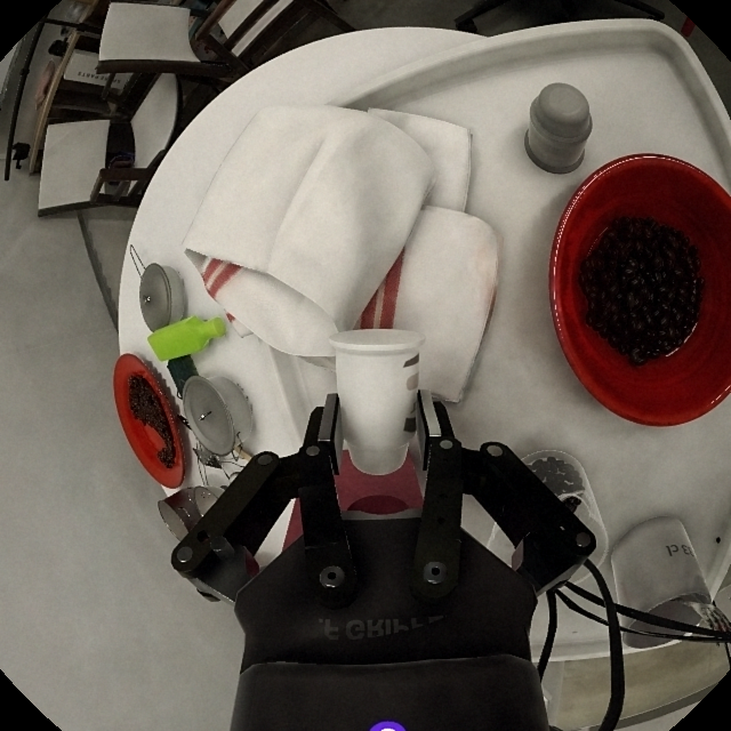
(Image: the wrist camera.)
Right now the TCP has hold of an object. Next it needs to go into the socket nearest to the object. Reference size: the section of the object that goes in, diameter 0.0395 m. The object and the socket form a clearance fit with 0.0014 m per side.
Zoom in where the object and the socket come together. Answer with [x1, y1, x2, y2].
[200, 300, 520, 620]
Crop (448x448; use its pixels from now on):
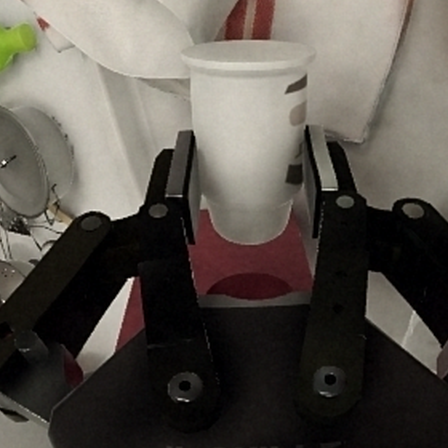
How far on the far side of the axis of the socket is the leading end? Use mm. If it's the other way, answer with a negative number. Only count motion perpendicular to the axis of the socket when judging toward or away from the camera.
-10.6
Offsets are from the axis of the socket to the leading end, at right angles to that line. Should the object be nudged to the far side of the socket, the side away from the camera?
Yes
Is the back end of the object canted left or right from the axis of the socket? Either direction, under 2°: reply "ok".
ok
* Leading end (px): (249, 230)
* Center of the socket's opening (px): (250, 299)
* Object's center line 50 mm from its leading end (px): (249, 108)
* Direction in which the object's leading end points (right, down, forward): [0.02, 0.97, 0.25]
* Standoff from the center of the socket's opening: 44.6 mm
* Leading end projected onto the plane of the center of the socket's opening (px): (252, 314)
